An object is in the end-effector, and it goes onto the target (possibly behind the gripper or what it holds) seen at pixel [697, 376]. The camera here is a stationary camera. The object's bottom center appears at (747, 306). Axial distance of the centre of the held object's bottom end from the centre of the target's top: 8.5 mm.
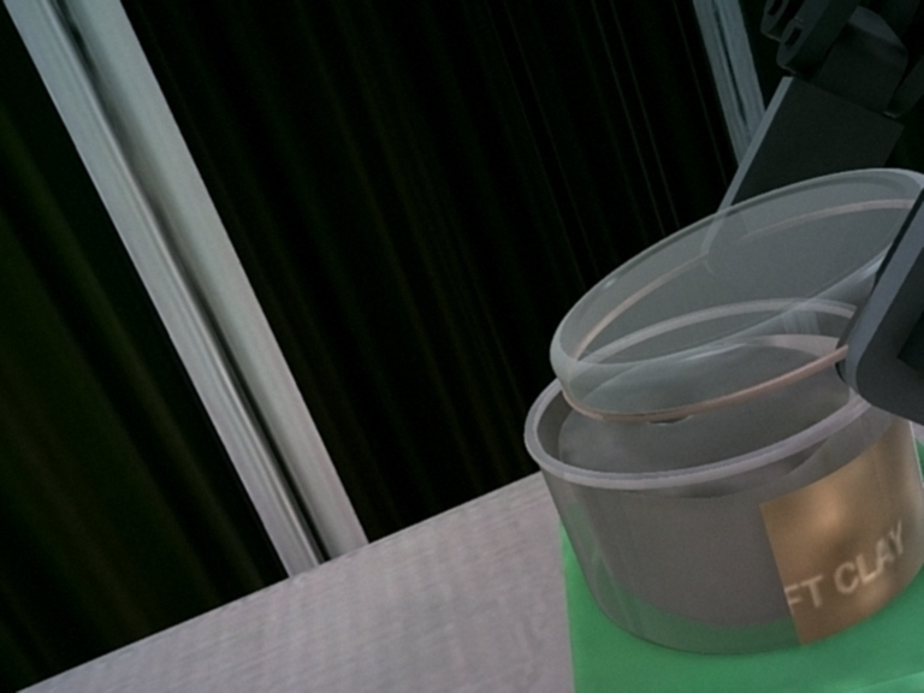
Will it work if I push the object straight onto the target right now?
No. Tilt the object's rear end 8° right, pivoting on its bottom. Shift the object 10.2 mm left and 1.7 mm closer to the camera. Then push it straight on.
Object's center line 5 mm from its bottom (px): (734, 279)
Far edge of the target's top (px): (684, 311)
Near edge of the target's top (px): (717, 468)
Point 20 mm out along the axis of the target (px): (662, 261)
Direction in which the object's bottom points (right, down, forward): [0.47, 0.84, 0.26]
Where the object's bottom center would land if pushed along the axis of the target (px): (760, 354)
